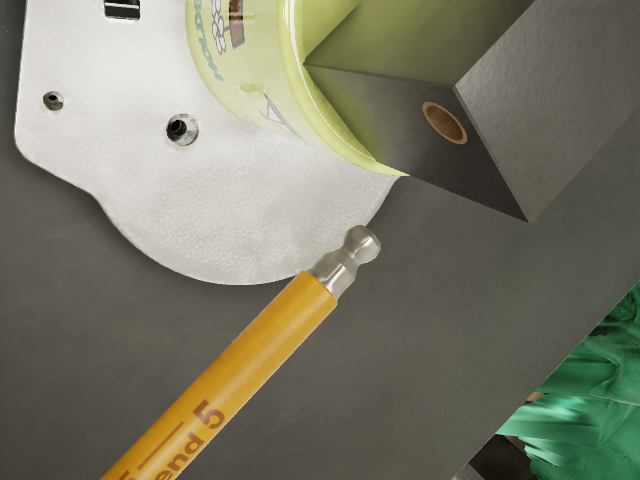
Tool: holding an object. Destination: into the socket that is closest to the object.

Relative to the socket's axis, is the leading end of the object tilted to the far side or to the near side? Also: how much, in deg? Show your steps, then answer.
If it were straight, the object would be seen about 81° from end-on
It's seen about 76° from end-on
Its tail end leans 81 - 76 = 5° to the near side, so its leading end points to the far side
Answer: 5° to the far side

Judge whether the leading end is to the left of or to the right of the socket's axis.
right

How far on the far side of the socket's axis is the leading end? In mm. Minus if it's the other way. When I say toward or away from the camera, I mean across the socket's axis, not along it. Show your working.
Leading end at (369, 234), socket at (444, 123)
Gap along the axis ≈ 25.5 mm
Pushed straight in, it lands at (475, 121)
Its miss has a component of 22.6 px to the near side
Scale that way ≈ 2.42 px/mm
Offset = 22.6 / 2.42 = 9.3 mm
Answer: -9.3

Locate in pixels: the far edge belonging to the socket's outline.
(438, 130)

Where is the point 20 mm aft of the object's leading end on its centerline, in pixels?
(282, 327)

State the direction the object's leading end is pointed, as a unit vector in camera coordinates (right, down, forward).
[0.68, -0.71, 0.17]

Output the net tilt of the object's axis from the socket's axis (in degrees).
5
